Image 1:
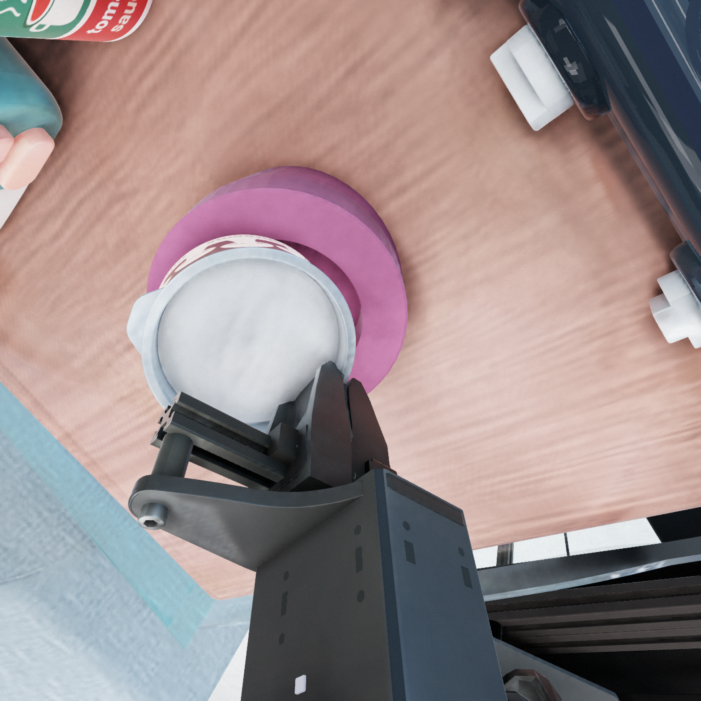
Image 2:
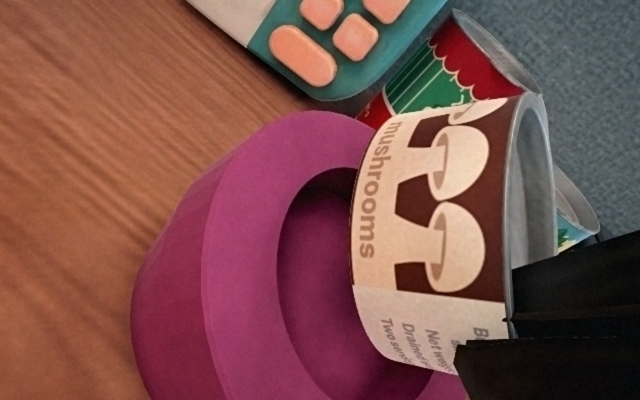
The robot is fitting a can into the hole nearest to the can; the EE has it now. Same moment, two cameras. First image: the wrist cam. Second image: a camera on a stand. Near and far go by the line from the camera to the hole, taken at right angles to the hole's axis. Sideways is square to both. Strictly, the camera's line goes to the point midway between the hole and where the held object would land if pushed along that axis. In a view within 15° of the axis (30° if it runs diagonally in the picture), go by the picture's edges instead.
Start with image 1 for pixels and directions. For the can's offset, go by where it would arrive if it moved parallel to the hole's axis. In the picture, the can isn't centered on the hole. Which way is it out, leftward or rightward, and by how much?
Leftward, 11.3 mm
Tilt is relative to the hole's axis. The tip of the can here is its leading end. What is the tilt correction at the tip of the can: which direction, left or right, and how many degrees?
Right, 11°
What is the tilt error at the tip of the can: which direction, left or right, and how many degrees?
Left, 11°
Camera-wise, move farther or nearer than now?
Farther
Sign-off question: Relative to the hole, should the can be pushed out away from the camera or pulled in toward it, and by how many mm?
Out away from the camera, 1.6 mm
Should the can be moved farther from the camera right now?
Yes
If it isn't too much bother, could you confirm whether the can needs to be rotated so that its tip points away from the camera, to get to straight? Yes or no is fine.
No
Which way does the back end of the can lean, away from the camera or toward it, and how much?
Toward the camera, 15 degrees.
